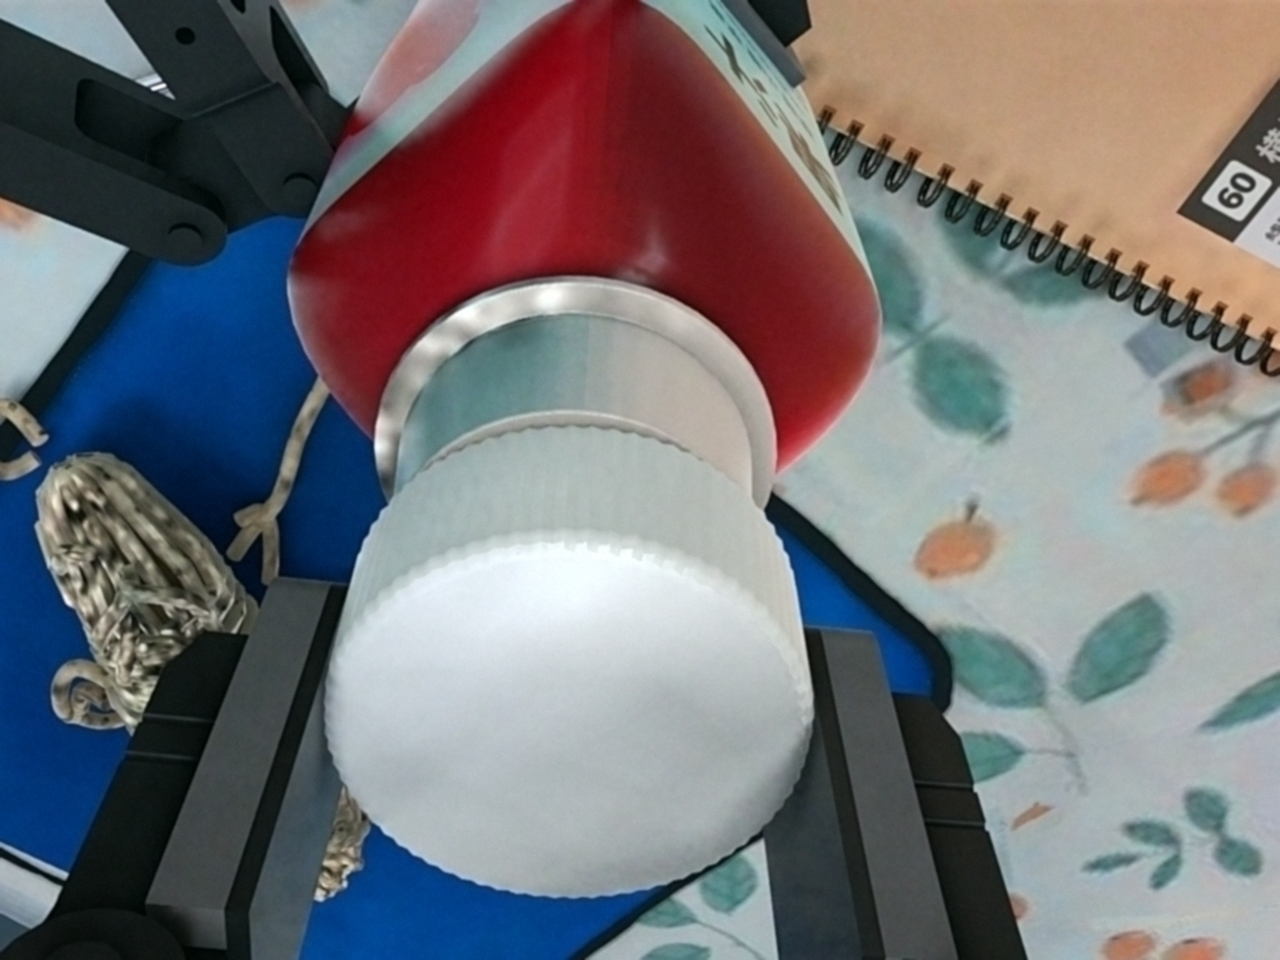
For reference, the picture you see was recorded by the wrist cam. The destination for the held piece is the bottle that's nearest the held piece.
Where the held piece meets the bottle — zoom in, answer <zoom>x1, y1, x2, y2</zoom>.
<zoom>260, 330, 890, 960</zoom>
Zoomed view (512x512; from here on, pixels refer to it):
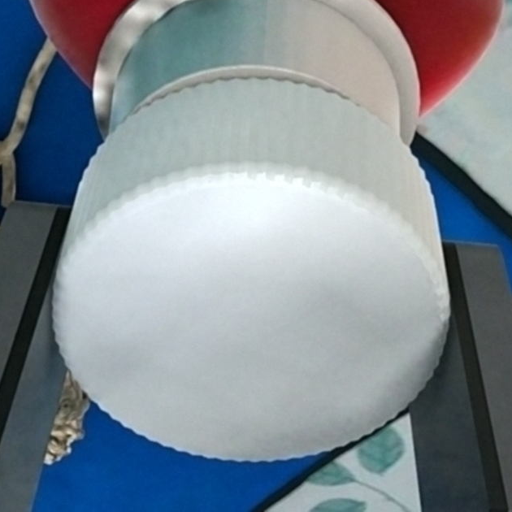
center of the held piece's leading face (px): x=256, y=231
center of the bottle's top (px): x=252, y=191
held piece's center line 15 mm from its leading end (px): x=251, y=323
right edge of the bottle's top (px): x=400, y=200
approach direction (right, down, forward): [0.00, -0.57, 0.82]
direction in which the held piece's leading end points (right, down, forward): [-0.01, -0.54, 0.84]
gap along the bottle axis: 1.1 mm
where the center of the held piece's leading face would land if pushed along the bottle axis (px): x=256, y=225

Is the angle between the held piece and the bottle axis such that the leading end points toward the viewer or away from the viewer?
away

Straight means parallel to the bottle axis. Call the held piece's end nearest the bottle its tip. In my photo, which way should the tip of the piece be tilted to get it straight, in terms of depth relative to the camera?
Toward the camera

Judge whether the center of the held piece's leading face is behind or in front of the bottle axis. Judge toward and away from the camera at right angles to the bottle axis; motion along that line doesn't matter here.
behind

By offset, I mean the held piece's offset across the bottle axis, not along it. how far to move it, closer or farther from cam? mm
closer, 4.9 mm

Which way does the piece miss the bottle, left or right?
right

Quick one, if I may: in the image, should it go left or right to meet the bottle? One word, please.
left
